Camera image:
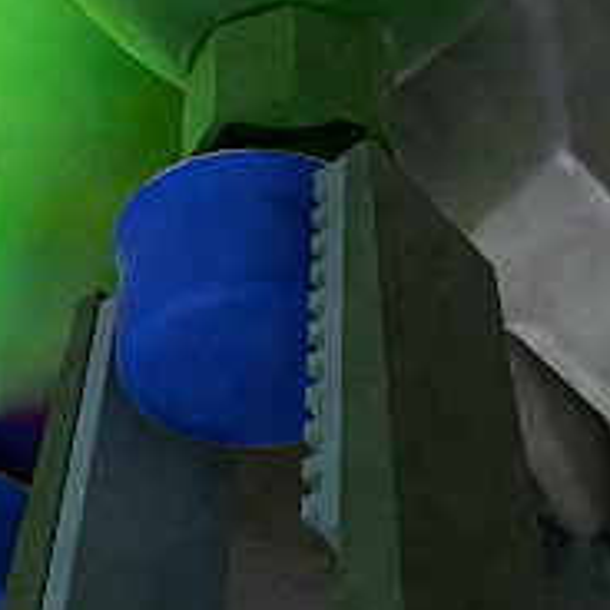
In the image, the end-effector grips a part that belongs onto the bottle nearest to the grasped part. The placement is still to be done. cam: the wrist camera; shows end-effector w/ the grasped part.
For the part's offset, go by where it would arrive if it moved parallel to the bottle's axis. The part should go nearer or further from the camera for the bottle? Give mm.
Nearer, 6.4 mm.

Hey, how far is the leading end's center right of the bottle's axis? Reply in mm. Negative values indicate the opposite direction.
-4.7

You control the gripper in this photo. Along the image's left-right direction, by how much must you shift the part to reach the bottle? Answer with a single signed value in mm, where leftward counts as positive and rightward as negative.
-4.7 mm

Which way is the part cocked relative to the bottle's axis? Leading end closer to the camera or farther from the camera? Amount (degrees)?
closer, 0.4 degrees

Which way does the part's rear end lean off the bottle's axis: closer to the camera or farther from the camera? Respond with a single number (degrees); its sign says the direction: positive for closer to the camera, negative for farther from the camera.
-0.4

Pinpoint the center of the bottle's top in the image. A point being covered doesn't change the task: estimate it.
(292, 174)

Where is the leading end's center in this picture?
(252, 242)

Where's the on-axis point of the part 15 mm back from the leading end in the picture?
(254, 350)

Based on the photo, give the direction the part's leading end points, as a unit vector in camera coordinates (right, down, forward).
[-0.02, -0.68, 0.73]

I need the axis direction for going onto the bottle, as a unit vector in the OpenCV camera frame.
[0.00, -0.68, 0.74]

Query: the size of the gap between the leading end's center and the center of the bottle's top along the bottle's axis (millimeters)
4.6 mm

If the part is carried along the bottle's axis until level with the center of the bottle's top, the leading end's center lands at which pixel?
(252, 211)
